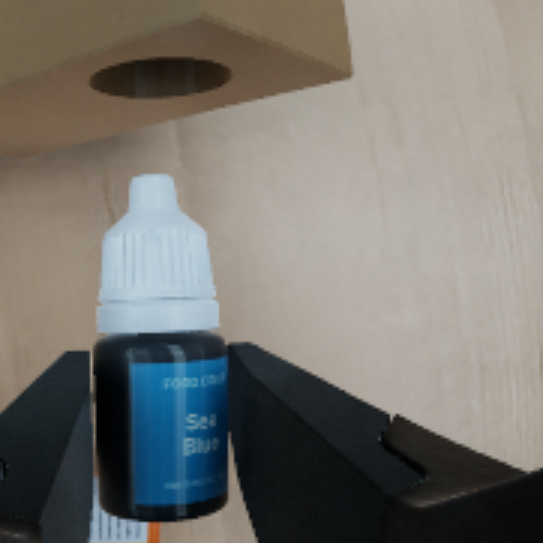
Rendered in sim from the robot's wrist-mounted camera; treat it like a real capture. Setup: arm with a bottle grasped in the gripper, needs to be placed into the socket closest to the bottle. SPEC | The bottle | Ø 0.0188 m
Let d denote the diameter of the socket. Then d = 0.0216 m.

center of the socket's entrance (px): (160, 79)
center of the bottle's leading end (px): (151, 176)
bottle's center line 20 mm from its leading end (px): (158, 318)
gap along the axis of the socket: 15.2 mm
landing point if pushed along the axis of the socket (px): (145, 74)
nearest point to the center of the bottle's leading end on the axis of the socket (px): (166, 179)
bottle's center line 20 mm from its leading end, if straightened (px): (158, 318)
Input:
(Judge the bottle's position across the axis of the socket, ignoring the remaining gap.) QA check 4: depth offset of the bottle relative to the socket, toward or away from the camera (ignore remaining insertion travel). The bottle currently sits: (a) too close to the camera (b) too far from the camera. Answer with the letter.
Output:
a
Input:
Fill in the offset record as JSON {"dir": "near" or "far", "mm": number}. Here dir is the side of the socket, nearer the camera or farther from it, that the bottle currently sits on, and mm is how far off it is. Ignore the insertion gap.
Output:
{"dir": "near", "mm": 3.3}
